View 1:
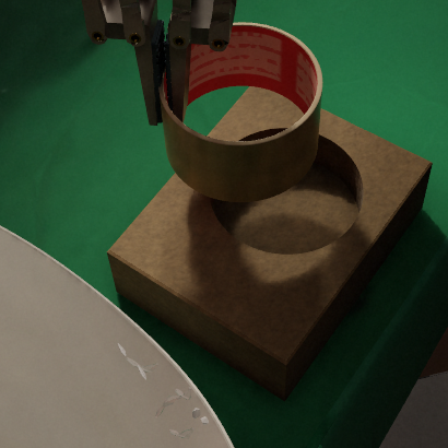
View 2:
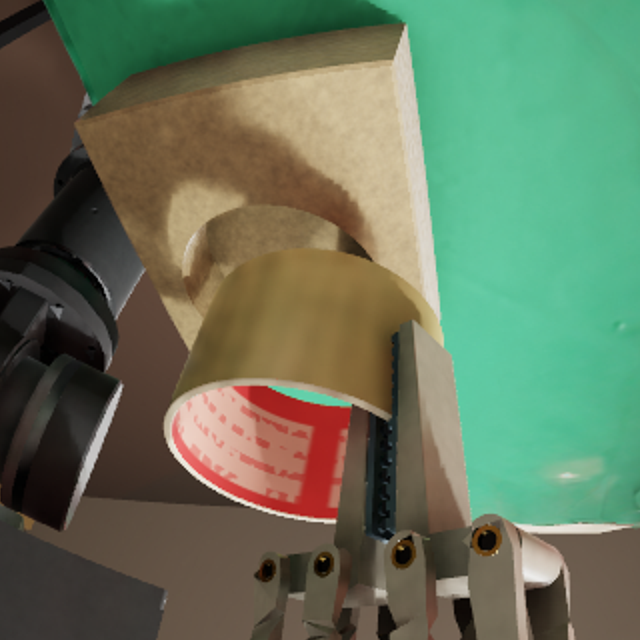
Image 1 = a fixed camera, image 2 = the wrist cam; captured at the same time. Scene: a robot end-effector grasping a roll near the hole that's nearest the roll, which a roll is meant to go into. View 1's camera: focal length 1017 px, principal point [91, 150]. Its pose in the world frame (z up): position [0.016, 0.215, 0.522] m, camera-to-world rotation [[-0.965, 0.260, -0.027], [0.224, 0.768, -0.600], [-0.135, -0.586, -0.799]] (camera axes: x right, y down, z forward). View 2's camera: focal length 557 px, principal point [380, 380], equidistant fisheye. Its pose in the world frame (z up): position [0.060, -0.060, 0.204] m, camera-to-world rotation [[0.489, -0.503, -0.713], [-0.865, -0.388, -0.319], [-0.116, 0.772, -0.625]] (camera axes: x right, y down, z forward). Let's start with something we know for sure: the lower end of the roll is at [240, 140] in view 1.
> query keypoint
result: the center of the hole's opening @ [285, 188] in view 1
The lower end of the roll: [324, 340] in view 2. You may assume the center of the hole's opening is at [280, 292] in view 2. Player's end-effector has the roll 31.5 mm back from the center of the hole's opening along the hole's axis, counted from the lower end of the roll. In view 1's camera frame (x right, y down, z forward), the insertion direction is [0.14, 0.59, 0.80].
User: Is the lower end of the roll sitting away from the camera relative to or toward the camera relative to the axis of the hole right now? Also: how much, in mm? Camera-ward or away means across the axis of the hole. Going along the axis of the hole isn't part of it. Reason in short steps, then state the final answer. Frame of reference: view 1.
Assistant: View 1: leading end at [240, 140], hole at [285, 188]
View 2: leading end at [324, 340], hole at [280, 292]
Let g be the gap along the axis, d the offset away from view 1's camera, and s the offset to the right in view 1
s ≈ -23.7 mm
In view 1 it looks 24.9 mm out along the axis: 0.56 g + 0.83 d + 0.03 s = 24.9
In view 2 it looks 19.4 mm across the axis (right is positive): 0.89 d - 0.45 s = 19.4
Solving: g = 31.2 mm, d = 9.8 mm
Answer: away, 9.8 mm
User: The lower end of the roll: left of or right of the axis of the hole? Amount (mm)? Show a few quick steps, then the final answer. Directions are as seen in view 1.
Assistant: Leading end at [240, 140], hole at [285, 188]
Gap along the axis ≈ 31.5 mm
Pushed straight in, it lands at [241, 173]
Its miss has a component of 43.2 px left
Scale that way ≈ 1.82 px/mm
Offset = 43.2 / 1.82 = 23.7 mm
Answer: left, 23.7 mm
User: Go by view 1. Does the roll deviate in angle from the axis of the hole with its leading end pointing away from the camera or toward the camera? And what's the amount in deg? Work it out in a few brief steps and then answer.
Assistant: If it were straight, the roll would be seen about 36° from end-on
It's seen about 38° from end-on
Its rear end leans 38 - 36 = 2° away from the camera, so its leading end points toward the camera
Answer: toward, 2 degrees
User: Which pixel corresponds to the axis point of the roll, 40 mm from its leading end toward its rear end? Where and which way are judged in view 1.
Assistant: [239, 92]
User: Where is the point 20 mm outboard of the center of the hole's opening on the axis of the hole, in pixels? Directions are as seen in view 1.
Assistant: [285, 167]
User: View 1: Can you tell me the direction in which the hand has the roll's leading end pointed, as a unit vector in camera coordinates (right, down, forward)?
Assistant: [0.13, 0.60, 0.79]
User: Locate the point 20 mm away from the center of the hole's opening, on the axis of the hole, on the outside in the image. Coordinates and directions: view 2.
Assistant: [268, 328]
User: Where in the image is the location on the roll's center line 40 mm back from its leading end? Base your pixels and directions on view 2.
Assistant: [302, 440]
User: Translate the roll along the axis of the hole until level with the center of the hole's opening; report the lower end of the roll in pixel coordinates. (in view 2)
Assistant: [339, 280]
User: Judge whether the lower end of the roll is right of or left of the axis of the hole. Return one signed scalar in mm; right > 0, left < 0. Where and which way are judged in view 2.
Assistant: +20.4
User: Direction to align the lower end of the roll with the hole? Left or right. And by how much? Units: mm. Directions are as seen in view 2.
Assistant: left, 20.4 mm
